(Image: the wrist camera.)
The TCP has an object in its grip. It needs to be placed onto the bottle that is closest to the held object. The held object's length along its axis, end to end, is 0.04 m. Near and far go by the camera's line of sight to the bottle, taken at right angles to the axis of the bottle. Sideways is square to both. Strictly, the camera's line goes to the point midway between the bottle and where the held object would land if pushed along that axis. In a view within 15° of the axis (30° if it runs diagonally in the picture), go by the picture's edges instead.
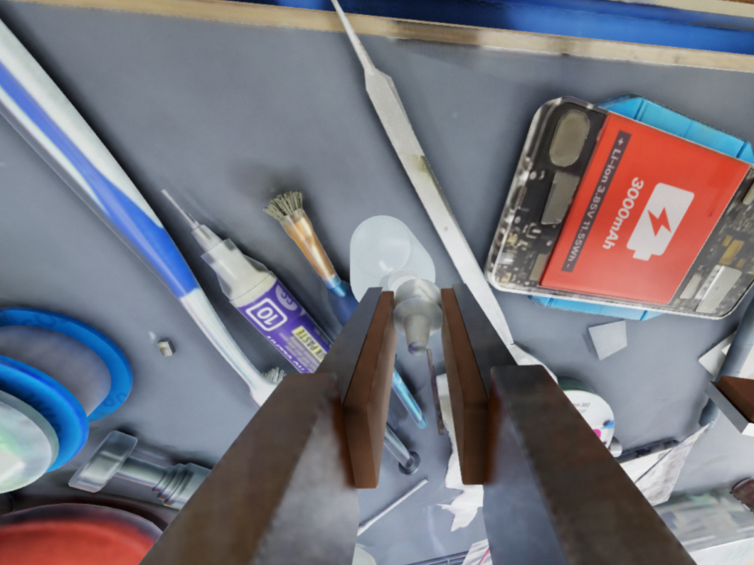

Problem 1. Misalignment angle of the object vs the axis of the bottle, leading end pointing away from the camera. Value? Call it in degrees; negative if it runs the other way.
-4

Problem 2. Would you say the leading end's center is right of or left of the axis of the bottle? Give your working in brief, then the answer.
Leading end at (418, 299), bottle at (407, 291)
Gap along the axis ≈ 4.7 mm
Pushed straight on, it lands at (414, 292)
Its miss has a component of 6.7 px right
Scale that way ≈ 3.51 px/mm
Offset = 6.7 / 3.51 = 1.9 mm
Answer: right

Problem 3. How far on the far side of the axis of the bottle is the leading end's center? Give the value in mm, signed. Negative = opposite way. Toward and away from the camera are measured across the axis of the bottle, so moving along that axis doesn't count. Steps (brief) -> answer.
Leading end at (418, 299), bottle at (407, 291)
Gap along the axis ≈ 4.7 mm
Pushed straight on, it lands at (414, 292)
Its miss has a component of 4.0 px farther from the camera
Scale that way ≈ 3.18 px/mm
Offset = 4.0 / 3.18 = 1.3 mm
Answer: +1.3

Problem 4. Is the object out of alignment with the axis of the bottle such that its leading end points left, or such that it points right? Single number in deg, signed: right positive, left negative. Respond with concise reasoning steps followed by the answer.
Leading end at (418, 299)
30 mm back along its center line: (416, 384)
If it were straight, that would be at (451, 364)
The difference has a component of 40.8 px left
At about 5.23 px/mm, that's 40.8 / 5.23 = 7.8 mm
Its tail end leans asin(7.8 / 30) = 15° that way, so its leading end points right
Answer: +15
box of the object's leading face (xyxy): [394, 278, 441, 317]
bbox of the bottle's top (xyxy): [390, 275, 423, 307]
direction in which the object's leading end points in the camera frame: [0.02, -0.59, 0.81]
